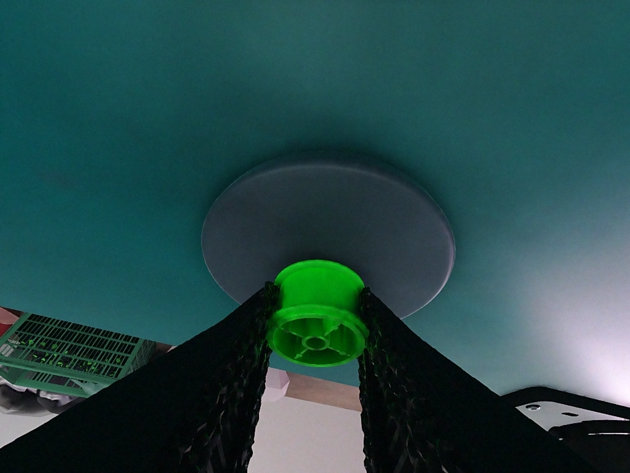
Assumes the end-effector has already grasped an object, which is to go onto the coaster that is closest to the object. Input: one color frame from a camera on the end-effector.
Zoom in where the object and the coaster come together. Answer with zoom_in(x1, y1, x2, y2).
zoom_in(140, 40, 500, 400)
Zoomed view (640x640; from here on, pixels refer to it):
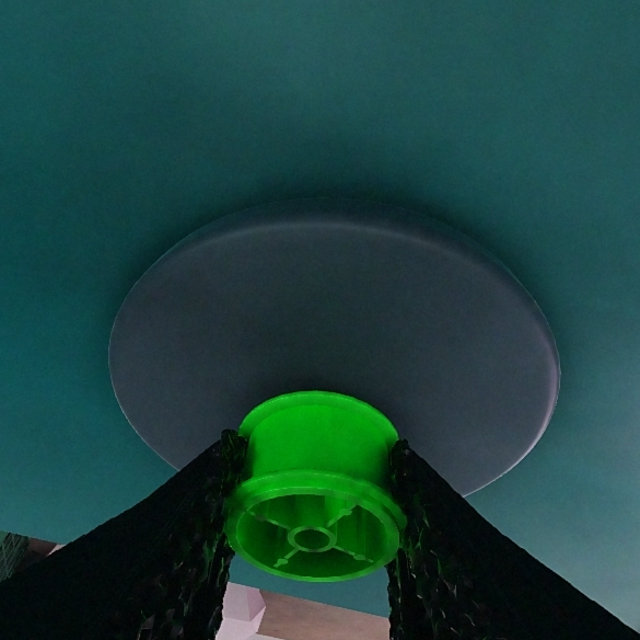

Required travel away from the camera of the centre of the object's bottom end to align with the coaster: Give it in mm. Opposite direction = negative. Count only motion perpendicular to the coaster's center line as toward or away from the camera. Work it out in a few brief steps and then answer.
Leading end at [318, 444], coaster at [325, 424]
Gap along the axis ≈ 9.0 mm
Pushed straight on, it lands at [320, 411]
Its miss has a component of 12.3 px closer to the camera
Scale that way ≈ 2.71 px/mm
Offset = 12.3 / 2.71 = 4.5 mm
Final answer: +4.5

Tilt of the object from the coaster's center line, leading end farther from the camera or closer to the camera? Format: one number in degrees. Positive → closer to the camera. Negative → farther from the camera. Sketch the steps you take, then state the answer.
If it were straight, the object would be seen about 55° from end-on
It's seen about 50° from end-on
Its back end leans 55 - 50 = 5° closer to the camera, so its leading end points farther from the camera
Final answer: -5

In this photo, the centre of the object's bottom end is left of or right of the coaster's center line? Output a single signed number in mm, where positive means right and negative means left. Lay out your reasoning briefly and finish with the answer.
Leading end at [318, 444], coaster at [325, 424]
Gap along the axis ≈ 9.0 mm
Pushed straight on, it lands at [320, 411]
Its miss has a component of 5.7 px left
Scale that way ≈ 4.34 px/mm
Offset = 5.7 / 4.34 = 1.3 mm
Final answer: -1.3

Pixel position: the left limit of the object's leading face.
[238, 438]

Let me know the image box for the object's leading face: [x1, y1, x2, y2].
[238, 385, 399, 492]

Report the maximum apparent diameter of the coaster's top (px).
349 px

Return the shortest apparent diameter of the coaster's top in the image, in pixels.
220 px

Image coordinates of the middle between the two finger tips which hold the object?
[315, 461]

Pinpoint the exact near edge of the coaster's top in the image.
[337, 286]

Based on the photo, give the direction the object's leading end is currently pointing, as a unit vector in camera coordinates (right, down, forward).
[0.06, -0.62, 0.78]

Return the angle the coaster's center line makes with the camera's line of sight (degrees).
53 degrees

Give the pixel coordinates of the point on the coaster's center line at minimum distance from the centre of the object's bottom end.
[323, 457]

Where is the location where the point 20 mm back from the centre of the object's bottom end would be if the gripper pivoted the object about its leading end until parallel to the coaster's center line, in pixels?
[310, 536]
